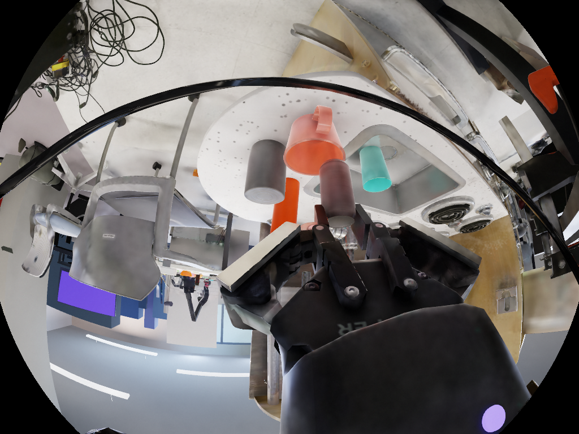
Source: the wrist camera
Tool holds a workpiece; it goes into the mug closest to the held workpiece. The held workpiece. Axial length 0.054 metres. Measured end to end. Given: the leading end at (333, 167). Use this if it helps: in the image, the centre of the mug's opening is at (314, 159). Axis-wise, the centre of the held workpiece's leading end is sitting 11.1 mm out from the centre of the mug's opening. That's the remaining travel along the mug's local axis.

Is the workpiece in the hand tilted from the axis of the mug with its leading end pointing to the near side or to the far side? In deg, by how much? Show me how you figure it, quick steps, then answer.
If it were straight, the workpiece would be seen about 56° from end-on
It's seen about 50° from end-on
Its rear end leans 56 - 50 = 6° to the near side, so its leading end points to the far side
Answer: 6° to the far side
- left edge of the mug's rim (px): (286, 161)
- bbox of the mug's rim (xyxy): [285, 140, 343, 174]
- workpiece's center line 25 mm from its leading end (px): (336, 190)
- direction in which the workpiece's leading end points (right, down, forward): [0.03, -0.90, 0.44]
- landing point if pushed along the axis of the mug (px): (333, 157)
